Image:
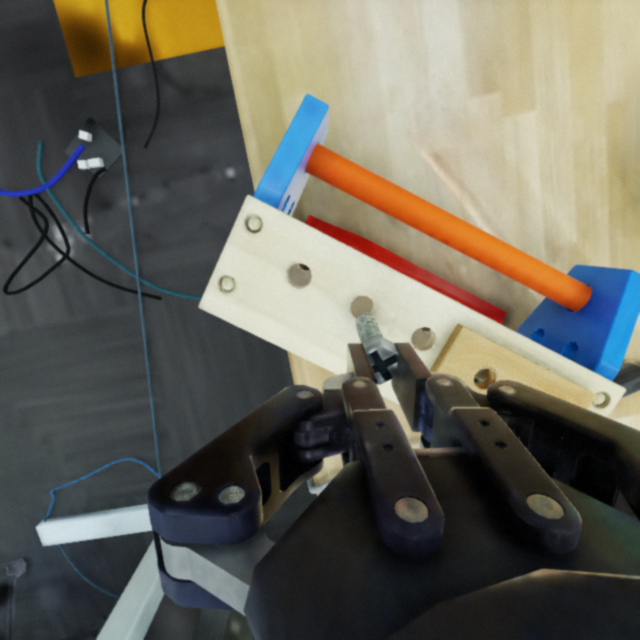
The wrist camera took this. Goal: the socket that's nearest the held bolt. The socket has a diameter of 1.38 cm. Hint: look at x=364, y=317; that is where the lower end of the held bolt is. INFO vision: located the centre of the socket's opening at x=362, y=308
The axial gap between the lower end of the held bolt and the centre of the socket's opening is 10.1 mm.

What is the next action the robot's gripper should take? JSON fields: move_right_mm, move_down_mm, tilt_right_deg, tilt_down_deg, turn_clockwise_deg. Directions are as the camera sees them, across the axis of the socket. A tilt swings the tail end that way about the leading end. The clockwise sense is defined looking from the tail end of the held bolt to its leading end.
{"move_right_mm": 0.3, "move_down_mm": -3.4, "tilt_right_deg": -3, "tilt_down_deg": -12, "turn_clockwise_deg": 0}

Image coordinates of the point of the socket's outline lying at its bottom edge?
x=362, y=320

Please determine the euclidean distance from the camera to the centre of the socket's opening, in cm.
22.1 cm

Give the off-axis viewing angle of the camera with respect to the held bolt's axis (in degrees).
25

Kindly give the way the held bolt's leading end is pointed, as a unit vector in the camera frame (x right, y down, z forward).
[-0.04, -0.41, 0.91]

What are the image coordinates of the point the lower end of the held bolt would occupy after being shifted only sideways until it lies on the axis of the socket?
x=364, y=311

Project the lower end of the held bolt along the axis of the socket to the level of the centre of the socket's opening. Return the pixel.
x=362, y=314
